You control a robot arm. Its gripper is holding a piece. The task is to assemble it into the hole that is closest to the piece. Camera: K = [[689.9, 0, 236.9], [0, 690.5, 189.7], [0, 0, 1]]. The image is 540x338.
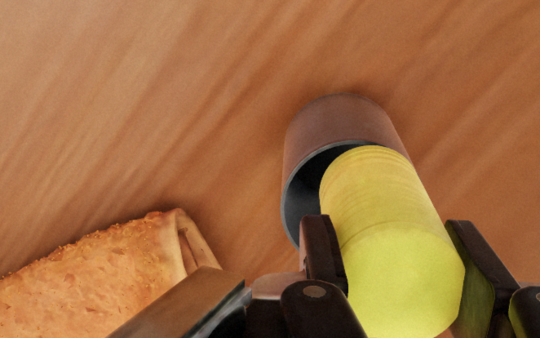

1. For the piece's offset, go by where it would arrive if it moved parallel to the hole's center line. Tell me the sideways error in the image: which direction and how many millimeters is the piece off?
Right, 5.9 mm
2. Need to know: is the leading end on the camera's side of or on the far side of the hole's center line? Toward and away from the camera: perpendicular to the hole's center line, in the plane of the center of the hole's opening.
Camera's side
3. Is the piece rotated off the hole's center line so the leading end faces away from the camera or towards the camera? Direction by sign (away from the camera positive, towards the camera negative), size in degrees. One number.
+1
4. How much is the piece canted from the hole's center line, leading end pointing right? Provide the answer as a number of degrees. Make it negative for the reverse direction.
-1
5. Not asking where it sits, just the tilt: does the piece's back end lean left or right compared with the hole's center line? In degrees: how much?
1° right
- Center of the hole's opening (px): (352, 209)
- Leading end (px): (369, 192)
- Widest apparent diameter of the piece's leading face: 101 px
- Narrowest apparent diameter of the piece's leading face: 92 px
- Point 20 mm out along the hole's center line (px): (358, 237)
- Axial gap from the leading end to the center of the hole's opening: 1.6 mm
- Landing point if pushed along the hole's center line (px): (368, 190)
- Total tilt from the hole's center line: 1°
